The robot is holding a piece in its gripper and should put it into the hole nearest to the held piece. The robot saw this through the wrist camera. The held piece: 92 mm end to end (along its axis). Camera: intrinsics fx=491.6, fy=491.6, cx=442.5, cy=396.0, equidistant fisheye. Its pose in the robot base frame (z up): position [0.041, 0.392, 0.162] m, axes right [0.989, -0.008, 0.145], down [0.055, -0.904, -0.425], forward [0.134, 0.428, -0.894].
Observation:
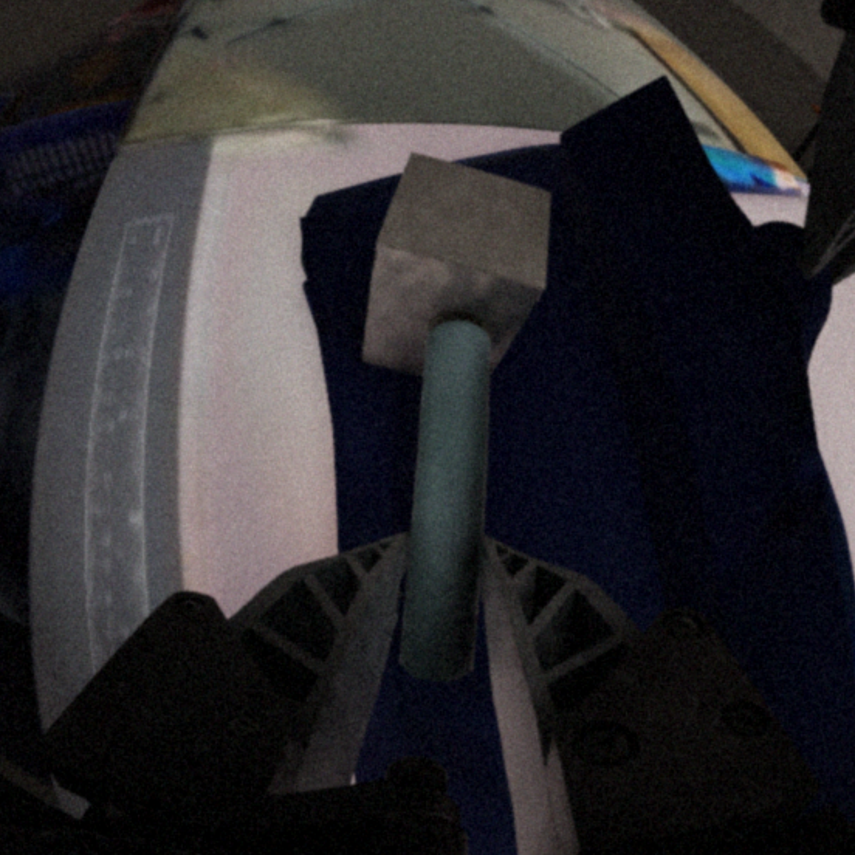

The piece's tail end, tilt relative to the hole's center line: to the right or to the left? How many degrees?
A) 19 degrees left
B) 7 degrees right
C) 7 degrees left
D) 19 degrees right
B

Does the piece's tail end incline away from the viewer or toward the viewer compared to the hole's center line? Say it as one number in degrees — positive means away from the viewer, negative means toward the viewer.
6

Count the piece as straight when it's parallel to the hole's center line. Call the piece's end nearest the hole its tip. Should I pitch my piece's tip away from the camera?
Yes.

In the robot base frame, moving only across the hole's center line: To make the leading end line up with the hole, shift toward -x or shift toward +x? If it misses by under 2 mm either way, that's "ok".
ok

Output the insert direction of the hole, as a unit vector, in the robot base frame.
[0.19, 0.98, 0.00]

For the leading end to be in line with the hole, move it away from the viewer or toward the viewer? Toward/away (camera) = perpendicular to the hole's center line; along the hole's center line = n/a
away

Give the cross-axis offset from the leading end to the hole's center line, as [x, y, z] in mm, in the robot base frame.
[0.4, -0.1, -2.2]

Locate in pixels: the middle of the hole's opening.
(459, 330)

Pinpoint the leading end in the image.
(459, 329)

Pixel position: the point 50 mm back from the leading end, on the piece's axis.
(447, 509)

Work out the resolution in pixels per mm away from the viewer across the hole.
2.0

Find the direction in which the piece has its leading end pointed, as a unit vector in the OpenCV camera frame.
[0.07, -0.94, 0.34]

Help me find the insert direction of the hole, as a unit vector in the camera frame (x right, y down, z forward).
[0.18, -0.88, 0.45]

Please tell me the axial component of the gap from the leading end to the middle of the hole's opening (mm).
1 mm

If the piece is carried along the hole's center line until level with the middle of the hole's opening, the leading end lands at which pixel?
(459, 326)

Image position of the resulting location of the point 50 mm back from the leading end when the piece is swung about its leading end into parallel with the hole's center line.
(425, 502)

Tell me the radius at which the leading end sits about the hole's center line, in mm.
2 mm
